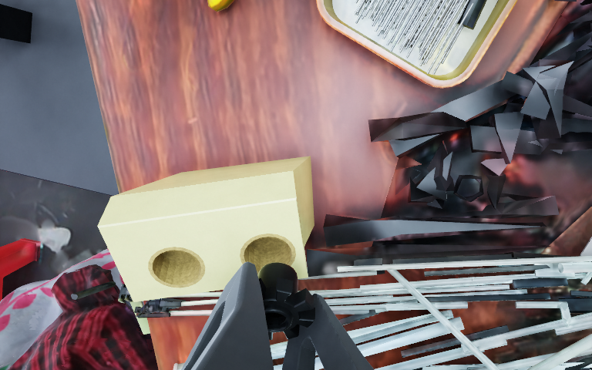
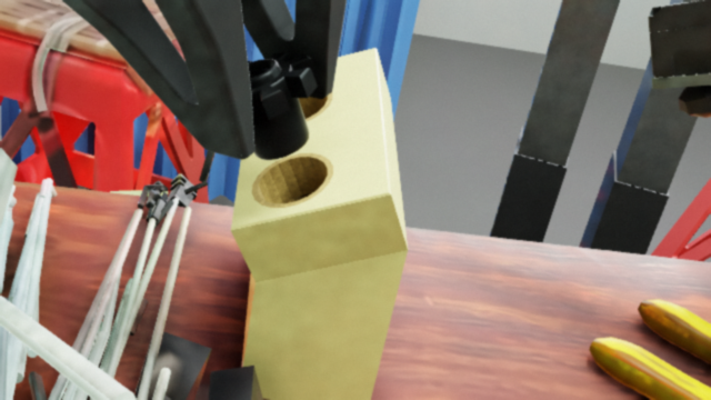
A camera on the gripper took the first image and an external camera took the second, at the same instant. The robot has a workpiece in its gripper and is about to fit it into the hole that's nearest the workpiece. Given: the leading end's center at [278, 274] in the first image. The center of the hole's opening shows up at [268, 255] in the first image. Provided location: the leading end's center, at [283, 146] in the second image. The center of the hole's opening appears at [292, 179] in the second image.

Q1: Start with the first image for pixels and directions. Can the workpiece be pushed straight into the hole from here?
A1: No. Tilt the workpiece's tail end 7° right and 3° closer to the camera, pivoting on its leading end. Shift the workpiece 0.3 cm left and 0.2 cm farther from the camera. Then guide it straight in.
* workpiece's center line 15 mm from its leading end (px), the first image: [274, 309]
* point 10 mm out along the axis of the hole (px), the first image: [268, 274]
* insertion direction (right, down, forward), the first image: [-0.07, -0.55, 0.83]
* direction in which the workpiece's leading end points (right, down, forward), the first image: [0.05, -0.60, 0.80]
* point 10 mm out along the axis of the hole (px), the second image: [279, 147]
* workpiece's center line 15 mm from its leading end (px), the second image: [260, 89]
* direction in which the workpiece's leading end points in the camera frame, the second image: [0.30, 0.81, 0.50]
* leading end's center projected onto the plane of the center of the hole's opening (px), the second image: [299, 186]
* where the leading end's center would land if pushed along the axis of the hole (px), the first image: [276, 250]
